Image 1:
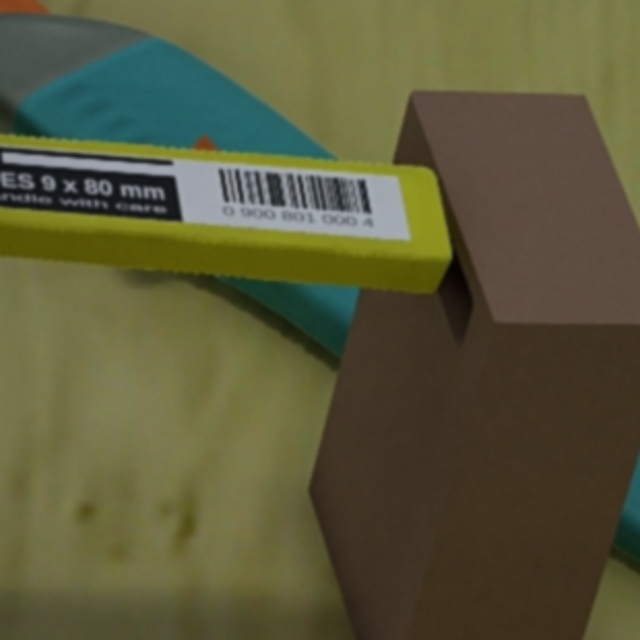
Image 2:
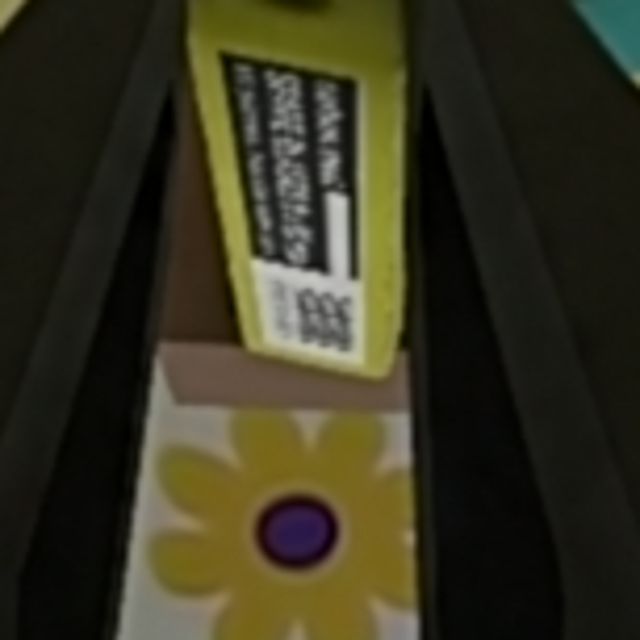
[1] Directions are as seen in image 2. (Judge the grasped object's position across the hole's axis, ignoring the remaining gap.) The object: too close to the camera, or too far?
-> Too close
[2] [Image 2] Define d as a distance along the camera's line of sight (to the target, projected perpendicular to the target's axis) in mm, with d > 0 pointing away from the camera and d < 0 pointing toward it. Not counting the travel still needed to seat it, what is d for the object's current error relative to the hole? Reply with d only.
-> -7.8
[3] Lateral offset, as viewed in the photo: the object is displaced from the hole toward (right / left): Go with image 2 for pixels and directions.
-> Right
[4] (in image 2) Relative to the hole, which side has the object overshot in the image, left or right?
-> Right
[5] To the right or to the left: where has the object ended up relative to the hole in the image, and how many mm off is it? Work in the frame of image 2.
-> To the right, 1.6 mm
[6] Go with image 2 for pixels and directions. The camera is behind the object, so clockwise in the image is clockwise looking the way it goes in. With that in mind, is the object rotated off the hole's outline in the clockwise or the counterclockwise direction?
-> It's rotated off in the clockwise direction.
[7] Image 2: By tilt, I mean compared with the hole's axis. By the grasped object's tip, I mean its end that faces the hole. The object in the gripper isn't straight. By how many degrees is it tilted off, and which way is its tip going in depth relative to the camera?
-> 4°, tip away from the camera
